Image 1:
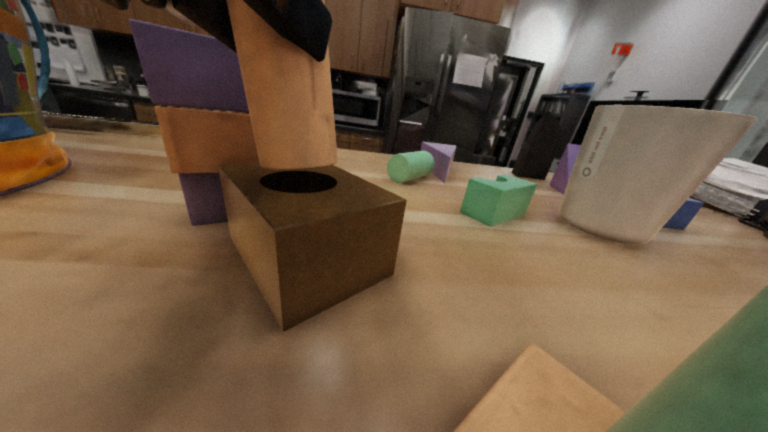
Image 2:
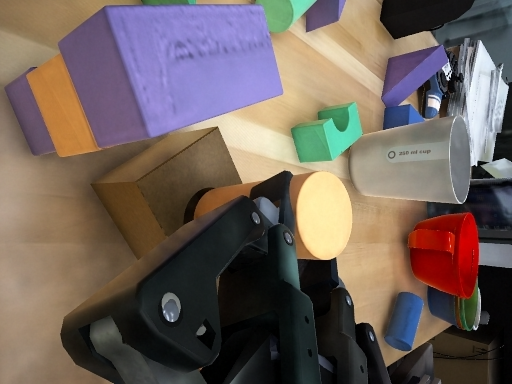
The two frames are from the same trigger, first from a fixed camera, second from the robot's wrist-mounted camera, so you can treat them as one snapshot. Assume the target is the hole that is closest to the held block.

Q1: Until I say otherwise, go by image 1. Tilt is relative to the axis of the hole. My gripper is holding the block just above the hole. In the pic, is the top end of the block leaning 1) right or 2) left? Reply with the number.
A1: 2
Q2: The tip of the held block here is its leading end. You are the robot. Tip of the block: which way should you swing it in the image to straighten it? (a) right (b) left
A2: b
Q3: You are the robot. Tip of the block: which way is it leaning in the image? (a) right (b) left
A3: a
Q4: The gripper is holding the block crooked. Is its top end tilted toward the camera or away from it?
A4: away
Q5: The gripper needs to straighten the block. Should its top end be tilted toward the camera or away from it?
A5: toward
